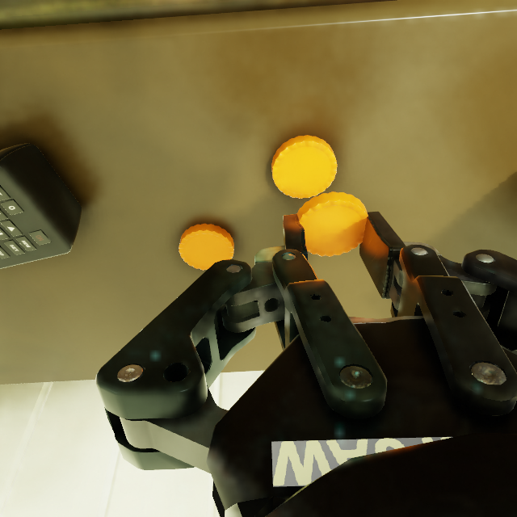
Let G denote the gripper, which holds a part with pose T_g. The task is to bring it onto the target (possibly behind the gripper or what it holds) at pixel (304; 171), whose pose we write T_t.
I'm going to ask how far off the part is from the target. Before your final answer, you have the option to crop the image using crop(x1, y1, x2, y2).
crop(230, 110, 400, 280)
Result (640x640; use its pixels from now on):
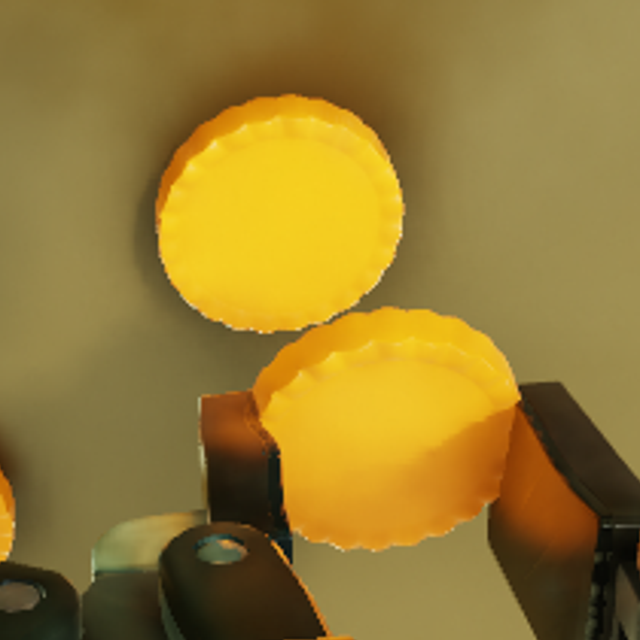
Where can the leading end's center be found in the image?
(377, 417)
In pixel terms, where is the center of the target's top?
(280, 232)
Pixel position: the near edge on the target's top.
(252, 123)
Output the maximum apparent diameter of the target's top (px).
249
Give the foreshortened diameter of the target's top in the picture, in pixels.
211
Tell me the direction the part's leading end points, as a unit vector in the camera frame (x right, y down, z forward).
[0.00, -0.71, 0.70]
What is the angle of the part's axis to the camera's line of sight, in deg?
41
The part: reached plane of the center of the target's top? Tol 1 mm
No
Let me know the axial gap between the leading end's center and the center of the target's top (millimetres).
31
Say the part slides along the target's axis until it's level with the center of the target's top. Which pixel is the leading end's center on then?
(339, 274)
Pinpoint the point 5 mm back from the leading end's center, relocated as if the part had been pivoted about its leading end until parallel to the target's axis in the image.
(384, 443)
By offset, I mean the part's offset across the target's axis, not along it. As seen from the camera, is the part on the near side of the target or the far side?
far
